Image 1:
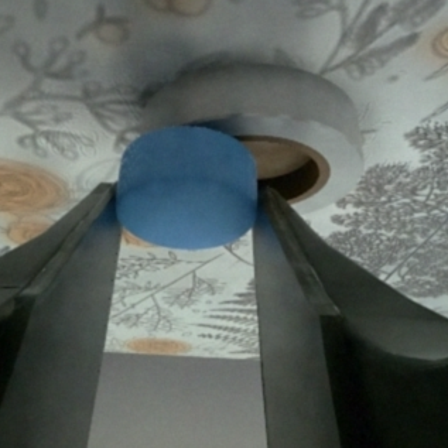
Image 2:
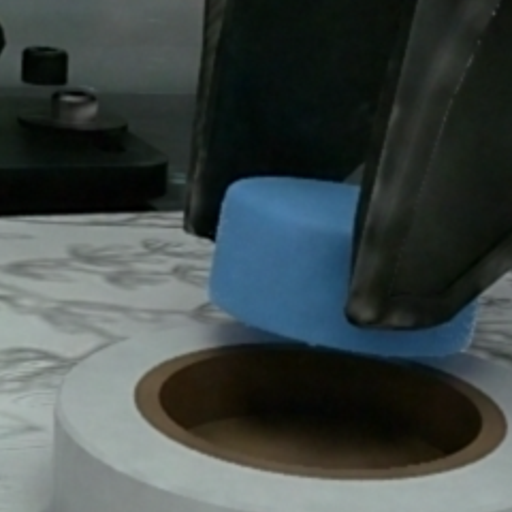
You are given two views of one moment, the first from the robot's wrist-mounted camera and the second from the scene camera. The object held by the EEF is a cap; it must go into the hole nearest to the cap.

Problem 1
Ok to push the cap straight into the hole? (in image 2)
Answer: Not yet. Swing the cap's rear end 5.0° to the left and 4.2° nearer to the camera, pivoting on its leading end. Move the cap 19.4 mm nearer to the camera. Then slide it straight in.
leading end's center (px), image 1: x=188, y=167
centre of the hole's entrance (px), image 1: x=249, y=176
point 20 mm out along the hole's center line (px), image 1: x=251, y=250
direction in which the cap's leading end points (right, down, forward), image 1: [0.04, -0.76, 0.65]
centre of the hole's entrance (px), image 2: x=320, y=404
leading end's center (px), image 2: x=338, y=317
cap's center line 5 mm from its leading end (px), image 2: x=346, y=277
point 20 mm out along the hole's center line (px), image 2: x=337, y=229
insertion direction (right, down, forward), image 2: [-0.08, 0.96, 0.27]
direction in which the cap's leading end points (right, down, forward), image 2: [-0.17, 0.96, 0.20]
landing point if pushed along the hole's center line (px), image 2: x=335, y=348
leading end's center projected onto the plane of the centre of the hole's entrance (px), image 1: x=188, y=152
